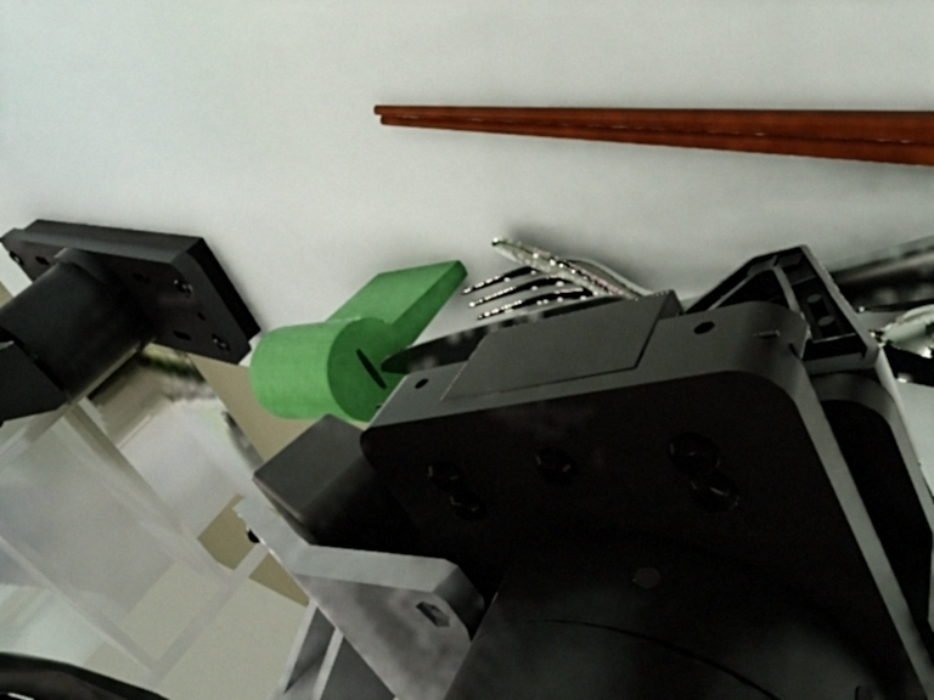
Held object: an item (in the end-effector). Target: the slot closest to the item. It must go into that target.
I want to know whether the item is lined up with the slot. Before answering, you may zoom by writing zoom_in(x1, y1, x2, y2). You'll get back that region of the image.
zoom_in(330, 280, 490, 440)
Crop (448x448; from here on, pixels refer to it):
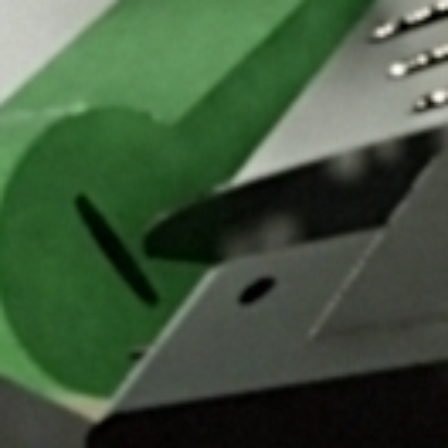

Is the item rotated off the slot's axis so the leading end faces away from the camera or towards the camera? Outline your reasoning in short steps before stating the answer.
Leading end at (143, 249)
30 mm back along its center line: (321, 213)
If it were straight, that would be at (305, 244)
The difference has a component of 19.2 px away from the camera
At about 6.66 px/mm, that's 19.2 / 6.66 = 2.9 mm
Its rear end leans asin(2.9 / 30) = 6° that way, so its leading end points towards the camera
Answer: Towards

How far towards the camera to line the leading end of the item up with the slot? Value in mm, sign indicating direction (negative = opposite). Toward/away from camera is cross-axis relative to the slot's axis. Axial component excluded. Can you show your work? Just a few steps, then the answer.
Leading end at (143, 249), slot at (116, 252)
Gap along the axis ≈ 3.0 mm
Pushed straight in, it lands at (129, 249)
Its miss has a component of 12.8 px away from the camera
Scale that way ≈ 6.6 px/mm
Offset = 12.8 / 6.6 = 1.9 mm
Answer: +1.9
